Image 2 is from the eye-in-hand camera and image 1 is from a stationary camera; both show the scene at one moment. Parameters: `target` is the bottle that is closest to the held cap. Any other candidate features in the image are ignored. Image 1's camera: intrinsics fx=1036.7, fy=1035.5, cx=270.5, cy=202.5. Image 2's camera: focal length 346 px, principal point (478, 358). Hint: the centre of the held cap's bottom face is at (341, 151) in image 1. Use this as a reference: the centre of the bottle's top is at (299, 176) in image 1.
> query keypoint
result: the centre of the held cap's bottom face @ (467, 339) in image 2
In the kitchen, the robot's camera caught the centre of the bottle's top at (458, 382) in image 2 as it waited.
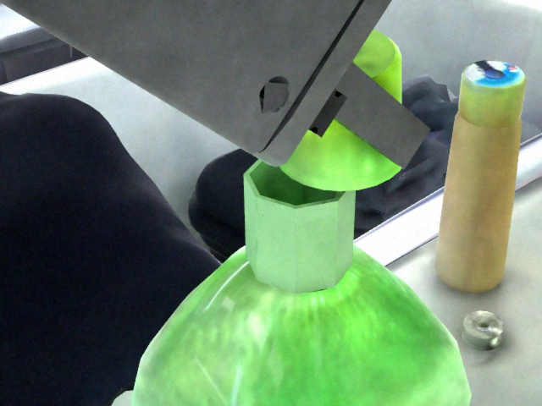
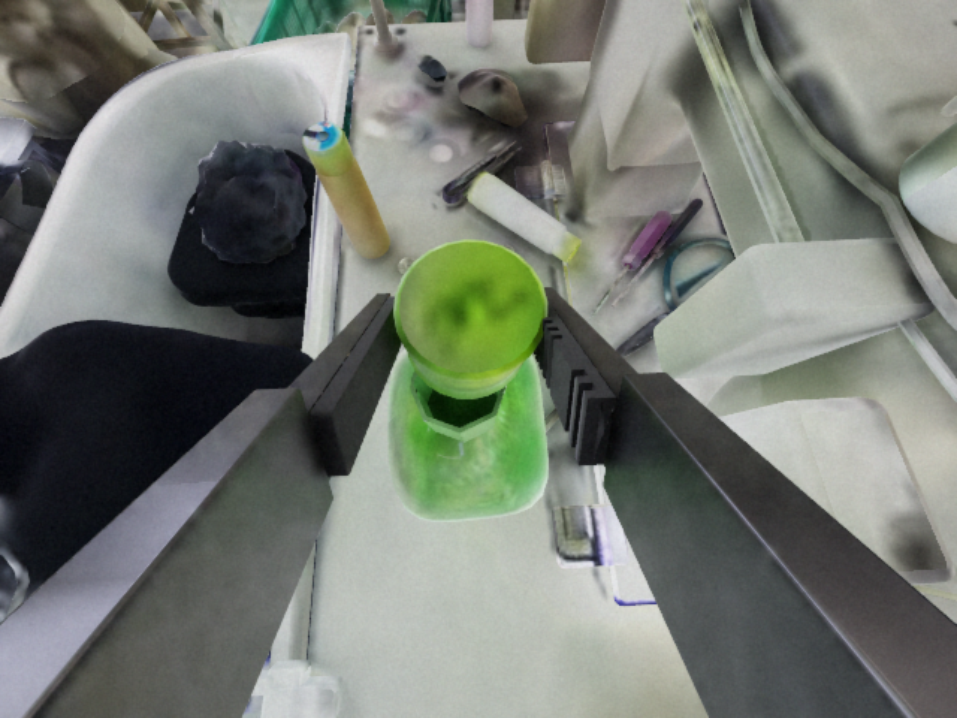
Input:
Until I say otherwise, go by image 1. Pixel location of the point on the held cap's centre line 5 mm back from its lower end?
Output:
(340, 137)
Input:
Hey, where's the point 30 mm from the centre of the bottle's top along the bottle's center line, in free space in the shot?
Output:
(300, 79)
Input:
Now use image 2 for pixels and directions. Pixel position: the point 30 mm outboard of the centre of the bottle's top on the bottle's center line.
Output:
(450, 349)
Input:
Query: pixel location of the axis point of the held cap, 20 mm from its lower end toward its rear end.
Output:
(464, 317)
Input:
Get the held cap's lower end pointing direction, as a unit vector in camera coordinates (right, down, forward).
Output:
[0.00, 0.23, 0.97]
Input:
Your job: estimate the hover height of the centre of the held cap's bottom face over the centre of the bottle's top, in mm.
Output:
5
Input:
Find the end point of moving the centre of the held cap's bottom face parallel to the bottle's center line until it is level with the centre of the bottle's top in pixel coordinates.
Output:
(467, 345)
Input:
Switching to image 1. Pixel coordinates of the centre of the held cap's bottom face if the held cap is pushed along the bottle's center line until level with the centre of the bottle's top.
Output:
(340, 165)
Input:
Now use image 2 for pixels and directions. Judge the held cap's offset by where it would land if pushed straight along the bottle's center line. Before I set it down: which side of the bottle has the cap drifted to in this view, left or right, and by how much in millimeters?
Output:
Right, 5 millimeters
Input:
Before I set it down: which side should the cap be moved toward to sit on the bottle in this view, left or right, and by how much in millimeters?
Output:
Left, 5 millimeters
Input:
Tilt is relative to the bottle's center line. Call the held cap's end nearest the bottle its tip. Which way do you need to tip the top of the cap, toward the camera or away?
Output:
away
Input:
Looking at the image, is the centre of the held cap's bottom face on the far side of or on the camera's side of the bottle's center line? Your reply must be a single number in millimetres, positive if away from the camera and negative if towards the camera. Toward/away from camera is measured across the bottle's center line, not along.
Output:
12
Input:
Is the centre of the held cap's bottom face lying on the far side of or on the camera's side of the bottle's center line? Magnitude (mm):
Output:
12 mm to the far side
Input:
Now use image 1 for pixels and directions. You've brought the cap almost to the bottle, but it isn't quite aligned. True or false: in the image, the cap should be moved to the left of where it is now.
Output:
True
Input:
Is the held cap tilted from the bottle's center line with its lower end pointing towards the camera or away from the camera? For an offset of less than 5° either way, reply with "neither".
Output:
neither
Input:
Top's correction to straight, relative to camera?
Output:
4° away from the camera.
